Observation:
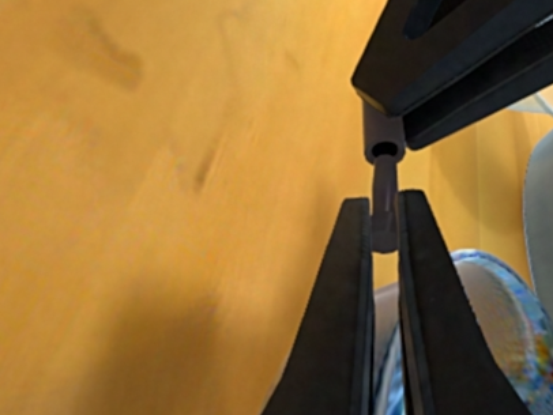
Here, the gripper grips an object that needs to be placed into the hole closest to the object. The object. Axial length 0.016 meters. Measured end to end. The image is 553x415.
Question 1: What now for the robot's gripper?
Tilt the object's back end 4° to the right, pivoting on its leading end. Shift the object 0.0015 m nearer to the camera. Then slide it straight in.
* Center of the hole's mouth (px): (385, 152)
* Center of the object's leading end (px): (385, 162)
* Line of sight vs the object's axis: 51°
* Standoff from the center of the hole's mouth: 0.0011 m
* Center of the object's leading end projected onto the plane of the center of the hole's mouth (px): (385, 158)
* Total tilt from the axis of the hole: 4°
